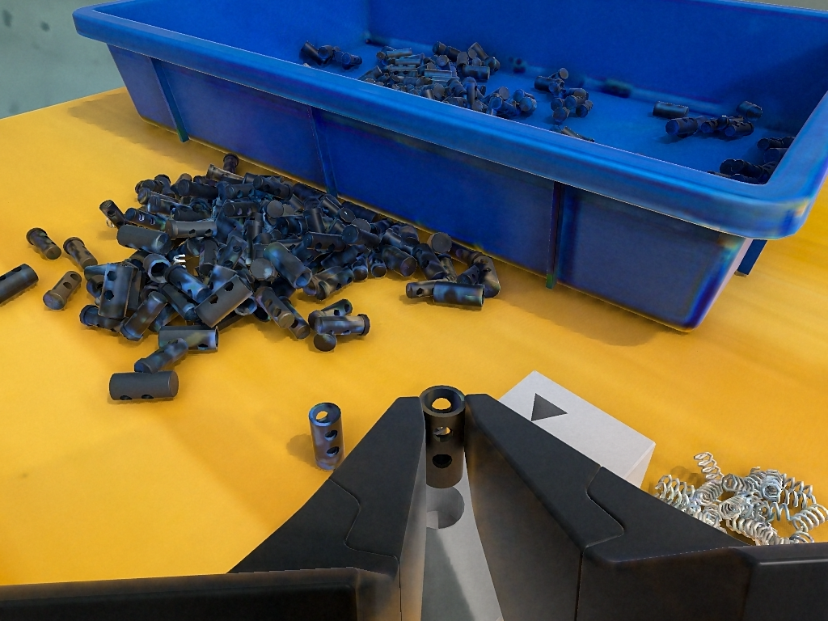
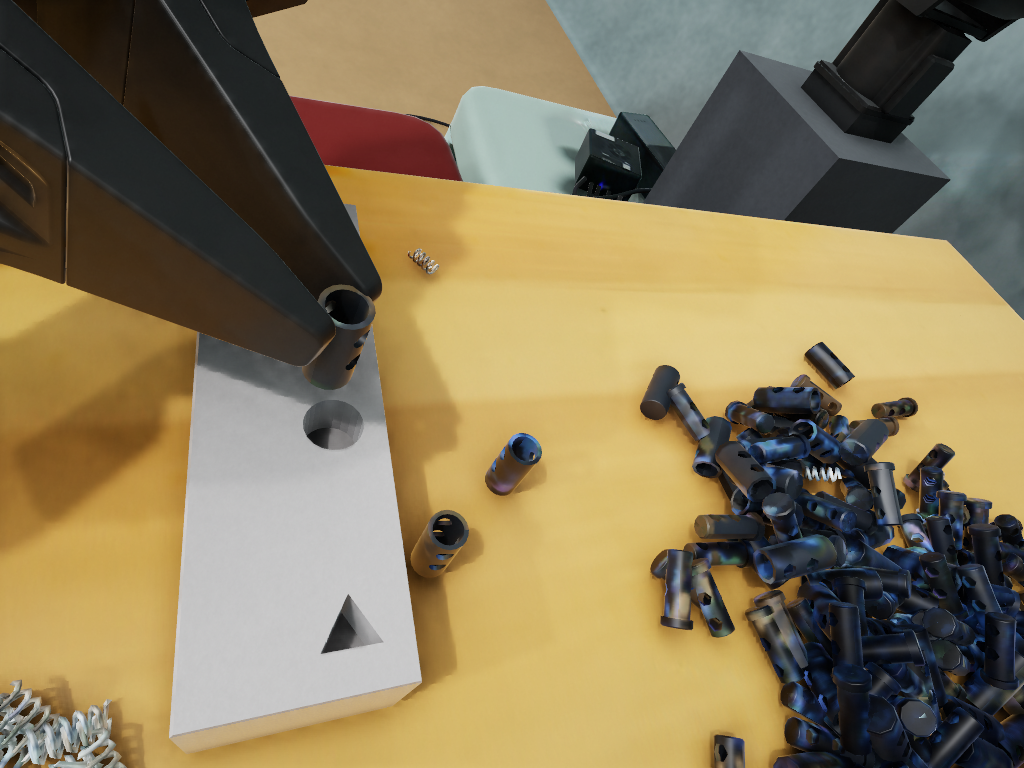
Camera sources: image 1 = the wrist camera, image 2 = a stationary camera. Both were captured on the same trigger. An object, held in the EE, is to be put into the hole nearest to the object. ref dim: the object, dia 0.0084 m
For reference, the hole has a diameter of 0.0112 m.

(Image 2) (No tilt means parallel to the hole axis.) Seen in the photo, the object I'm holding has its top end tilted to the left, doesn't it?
No
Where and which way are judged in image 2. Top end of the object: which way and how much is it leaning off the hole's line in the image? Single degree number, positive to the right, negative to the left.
5°
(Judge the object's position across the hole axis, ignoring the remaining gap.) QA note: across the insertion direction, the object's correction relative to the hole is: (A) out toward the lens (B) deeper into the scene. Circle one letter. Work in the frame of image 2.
A
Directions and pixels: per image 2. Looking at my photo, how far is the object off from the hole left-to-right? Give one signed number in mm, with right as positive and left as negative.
-3 mm
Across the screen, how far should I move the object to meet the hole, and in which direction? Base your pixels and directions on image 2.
3 mm to the right
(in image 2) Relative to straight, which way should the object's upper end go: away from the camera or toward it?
Its upper end should go away from the camera.
